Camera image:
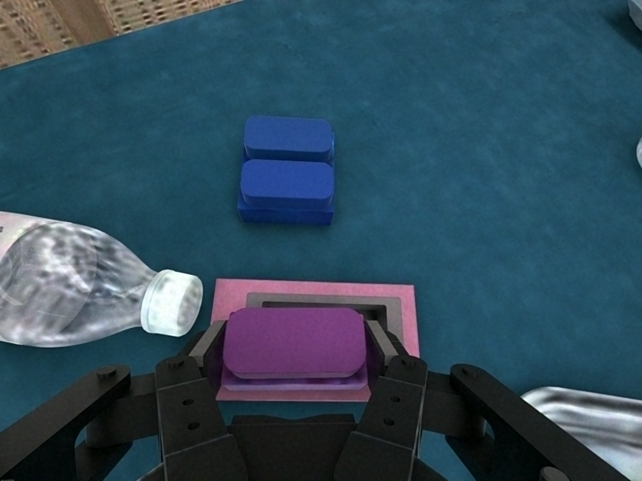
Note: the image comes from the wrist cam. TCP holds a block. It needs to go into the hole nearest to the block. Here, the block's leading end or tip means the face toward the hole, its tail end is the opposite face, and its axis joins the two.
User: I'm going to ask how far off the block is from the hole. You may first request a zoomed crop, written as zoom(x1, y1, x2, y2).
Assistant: zoom(130, 161, 450, 481)
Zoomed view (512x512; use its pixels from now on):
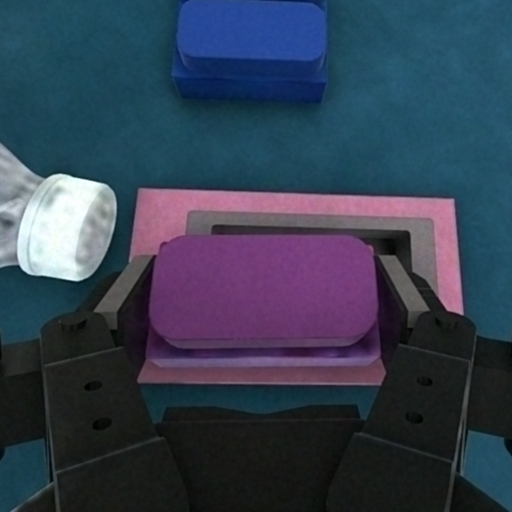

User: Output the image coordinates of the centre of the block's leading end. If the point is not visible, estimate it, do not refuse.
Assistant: [267, 312]

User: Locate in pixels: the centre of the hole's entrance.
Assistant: [311, 283]

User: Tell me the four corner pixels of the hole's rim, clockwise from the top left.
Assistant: [211, 224], [410, 230], [416, 345], [202, 342]

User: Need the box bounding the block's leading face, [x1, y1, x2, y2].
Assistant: [159, 262, 369, 367]

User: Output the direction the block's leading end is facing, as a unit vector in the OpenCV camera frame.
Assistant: [-0.07, 0.51, 0.86]

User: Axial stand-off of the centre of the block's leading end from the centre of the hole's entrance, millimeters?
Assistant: Unclear when looking along the axis: roughly 0 to 9 mm. A side view would help.

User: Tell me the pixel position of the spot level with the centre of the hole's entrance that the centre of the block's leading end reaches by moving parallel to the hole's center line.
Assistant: [267, 312]

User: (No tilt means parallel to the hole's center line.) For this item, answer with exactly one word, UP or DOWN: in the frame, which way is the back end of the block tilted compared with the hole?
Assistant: UP

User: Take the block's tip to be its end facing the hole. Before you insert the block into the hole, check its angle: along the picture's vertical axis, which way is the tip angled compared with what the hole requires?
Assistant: Down

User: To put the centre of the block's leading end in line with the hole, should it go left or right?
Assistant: right

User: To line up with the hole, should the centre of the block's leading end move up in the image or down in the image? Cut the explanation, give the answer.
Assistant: up

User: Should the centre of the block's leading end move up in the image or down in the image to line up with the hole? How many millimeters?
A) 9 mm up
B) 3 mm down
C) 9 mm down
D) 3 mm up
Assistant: A
